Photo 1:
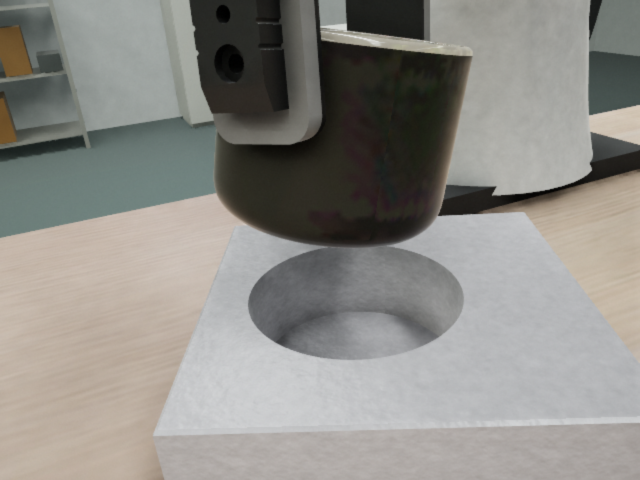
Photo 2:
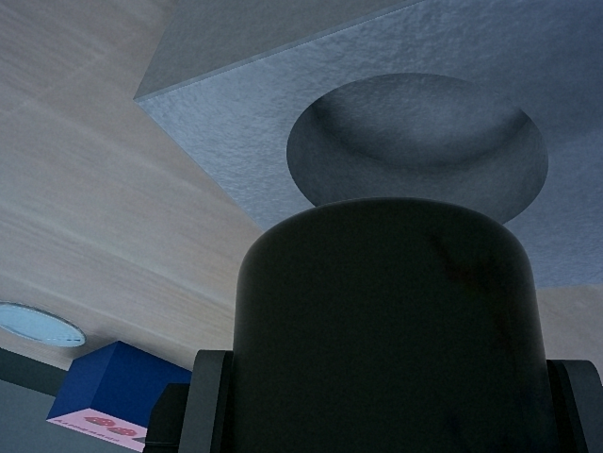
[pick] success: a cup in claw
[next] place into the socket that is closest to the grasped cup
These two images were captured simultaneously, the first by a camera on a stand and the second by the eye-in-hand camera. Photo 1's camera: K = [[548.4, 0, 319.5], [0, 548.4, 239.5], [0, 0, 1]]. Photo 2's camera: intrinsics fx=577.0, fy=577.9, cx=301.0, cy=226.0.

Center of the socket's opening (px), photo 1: (354, 292)
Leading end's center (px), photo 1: (324, 213)
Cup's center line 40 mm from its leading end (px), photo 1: (344, 52)
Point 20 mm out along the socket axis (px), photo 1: (351, 228)
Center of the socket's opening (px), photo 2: (411, 172)
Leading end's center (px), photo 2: (379, 252)
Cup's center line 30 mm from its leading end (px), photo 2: (387, 403)
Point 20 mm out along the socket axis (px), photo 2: (404, 243)
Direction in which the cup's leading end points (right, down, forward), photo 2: [0.02, -0.90, 0.44]
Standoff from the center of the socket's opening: 25.9 mm
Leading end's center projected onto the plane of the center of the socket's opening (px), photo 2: (391, 155)
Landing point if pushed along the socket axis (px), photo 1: (330, 297)
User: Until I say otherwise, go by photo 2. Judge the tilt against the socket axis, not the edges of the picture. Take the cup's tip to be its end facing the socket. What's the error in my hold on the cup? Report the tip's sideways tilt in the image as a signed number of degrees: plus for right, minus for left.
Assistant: -8°
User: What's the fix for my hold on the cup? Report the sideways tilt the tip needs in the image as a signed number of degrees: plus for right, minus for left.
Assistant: 8°
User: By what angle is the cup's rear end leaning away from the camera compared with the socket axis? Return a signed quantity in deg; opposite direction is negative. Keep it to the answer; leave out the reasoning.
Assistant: 7
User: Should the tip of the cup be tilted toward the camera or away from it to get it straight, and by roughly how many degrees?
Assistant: Away from the camera, 7°
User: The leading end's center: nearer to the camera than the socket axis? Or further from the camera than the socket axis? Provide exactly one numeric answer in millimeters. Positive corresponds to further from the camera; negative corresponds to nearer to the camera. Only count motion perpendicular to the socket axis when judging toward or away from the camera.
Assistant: -5.3
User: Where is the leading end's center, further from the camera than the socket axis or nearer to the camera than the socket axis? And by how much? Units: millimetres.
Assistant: Nearer, 5.3 mm
